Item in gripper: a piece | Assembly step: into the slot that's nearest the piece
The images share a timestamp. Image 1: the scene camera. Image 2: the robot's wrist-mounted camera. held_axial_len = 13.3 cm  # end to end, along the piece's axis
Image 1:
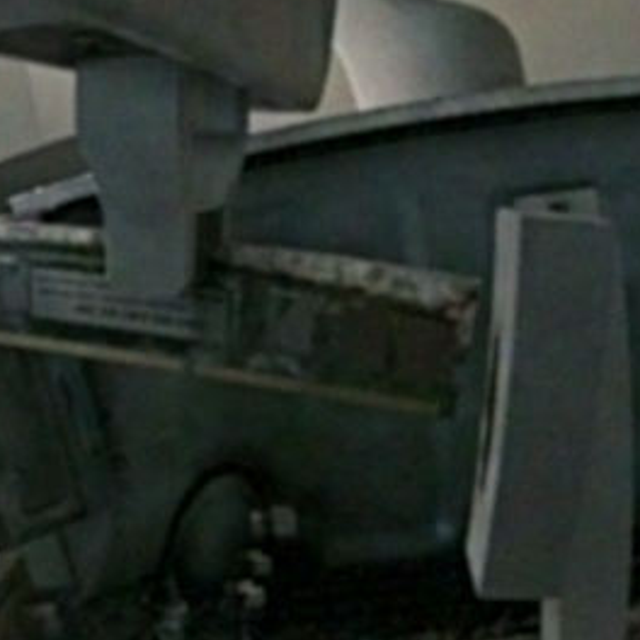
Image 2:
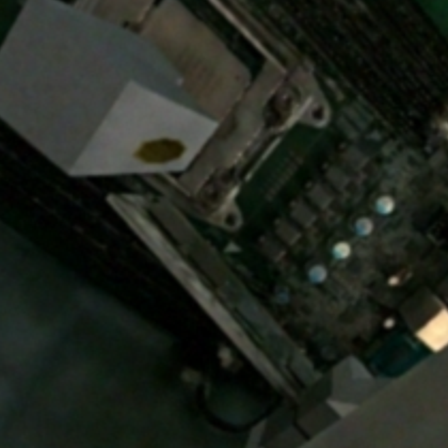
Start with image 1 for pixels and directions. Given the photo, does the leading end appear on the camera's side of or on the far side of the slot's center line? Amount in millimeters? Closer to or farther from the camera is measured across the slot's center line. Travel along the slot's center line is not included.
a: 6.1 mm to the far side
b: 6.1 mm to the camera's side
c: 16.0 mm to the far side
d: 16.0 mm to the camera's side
a
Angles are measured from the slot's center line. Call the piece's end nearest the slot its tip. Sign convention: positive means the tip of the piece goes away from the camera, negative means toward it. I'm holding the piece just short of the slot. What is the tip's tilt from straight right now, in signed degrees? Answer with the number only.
-4
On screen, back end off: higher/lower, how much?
Higher, 8°
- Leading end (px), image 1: (466, 351)
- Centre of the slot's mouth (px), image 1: (490, 417)
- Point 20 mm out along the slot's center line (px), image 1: (394, 414)
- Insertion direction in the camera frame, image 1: [0.98, 0.03, -0.17]
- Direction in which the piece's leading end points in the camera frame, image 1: [0.95, 0.18, -0.24]
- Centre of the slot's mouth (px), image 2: (164, 151)
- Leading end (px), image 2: (140, 197)
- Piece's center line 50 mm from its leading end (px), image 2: (280, 356)
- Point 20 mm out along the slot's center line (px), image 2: (226, 207)
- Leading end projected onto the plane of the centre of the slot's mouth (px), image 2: (125, 184)
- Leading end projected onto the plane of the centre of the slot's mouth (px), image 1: (486, 352)
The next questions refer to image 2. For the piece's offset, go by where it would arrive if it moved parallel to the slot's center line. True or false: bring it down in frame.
False
